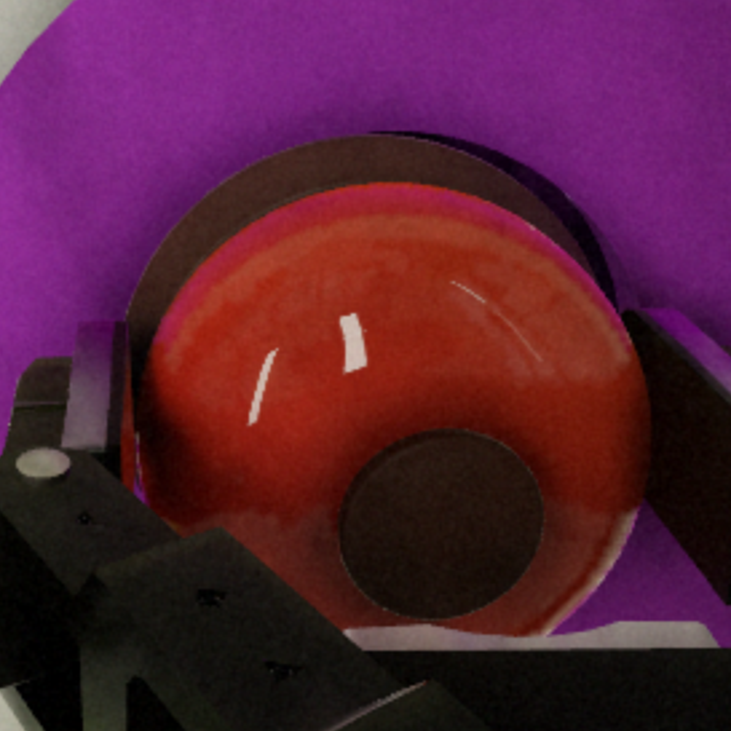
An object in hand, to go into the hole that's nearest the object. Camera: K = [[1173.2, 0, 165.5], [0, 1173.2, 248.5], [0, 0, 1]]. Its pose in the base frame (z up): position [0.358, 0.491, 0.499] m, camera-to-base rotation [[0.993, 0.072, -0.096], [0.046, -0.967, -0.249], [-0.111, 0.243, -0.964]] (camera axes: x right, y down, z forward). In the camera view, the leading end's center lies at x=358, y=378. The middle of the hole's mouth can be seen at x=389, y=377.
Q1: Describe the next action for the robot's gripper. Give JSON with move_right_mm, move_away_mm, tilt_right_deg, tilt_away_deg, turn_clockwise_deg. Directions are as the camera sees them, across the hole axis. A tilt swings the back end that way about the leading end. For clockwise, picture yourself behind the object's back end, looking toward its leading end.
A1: {"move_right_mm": 4.5, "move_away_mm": 2.1, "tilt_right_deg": -8, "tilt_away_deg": -2, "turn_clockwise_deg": 0}

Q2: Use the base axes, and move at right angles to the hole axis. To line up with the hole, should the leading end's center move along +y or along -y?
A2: -y

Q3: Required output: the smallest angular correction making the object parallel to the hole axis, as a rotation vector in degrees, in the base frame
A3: [0, -9, 0]

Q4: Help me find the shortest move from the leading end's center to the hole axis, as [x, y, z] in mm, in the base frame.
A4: [4.8, -0.9, 0.0]
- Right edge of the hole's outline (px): x=646, y=338
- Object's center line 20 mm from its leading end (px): x=389, y=435
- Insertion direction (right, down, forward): [0.11, -0.24, 0.96]
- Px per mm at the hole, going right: 6.9
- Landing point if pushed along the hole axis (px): x=356, y=368
